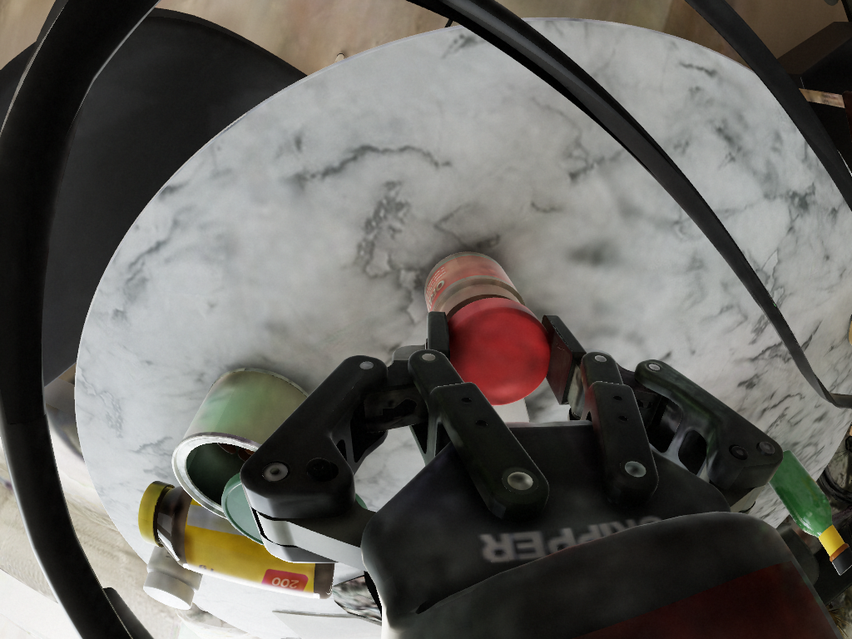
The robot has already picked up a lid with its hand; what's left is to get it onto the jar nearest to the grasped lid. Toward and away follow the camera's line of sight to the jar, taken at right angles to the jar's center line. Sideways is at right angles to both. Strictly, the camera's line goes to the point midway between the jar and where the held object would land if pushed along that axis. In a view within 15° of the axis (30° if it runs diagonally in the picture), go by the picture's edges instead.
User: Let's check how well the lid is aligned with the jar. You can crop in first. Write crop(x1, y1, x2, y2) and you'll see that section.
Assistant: crop(360, 230, 560, 430)
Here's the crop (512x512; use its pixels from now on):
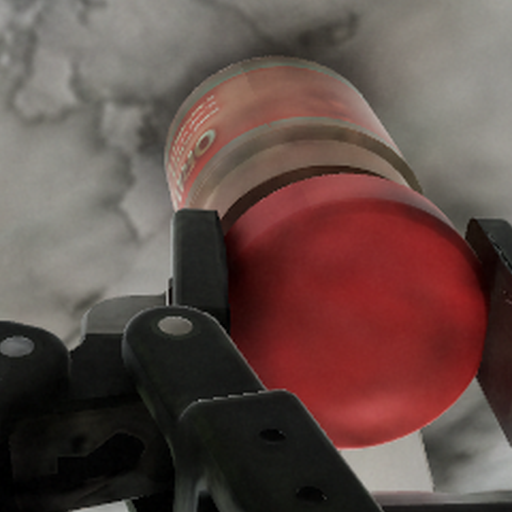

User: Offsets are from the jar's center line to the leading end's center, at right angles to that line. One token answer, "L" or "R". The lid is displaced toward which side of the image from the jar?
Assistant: R

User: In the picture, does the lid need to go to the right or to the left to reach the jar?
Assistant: It needs to go to the left.

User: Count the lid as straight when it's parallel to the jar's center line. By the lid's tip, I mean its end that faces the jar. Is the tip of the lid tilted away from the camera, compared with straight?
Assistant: Yes
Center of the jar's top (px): (323,271)
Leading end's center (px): (339,300)
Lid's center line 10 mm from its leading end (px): (351,329)
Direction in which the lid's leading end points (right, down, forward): [-0.03, -0.39, 0.92]
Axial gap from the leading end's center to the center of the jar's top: 10 mm
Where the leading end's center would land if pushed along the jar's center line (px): (328,267)
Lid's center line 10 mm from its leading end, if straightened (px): (352,335)
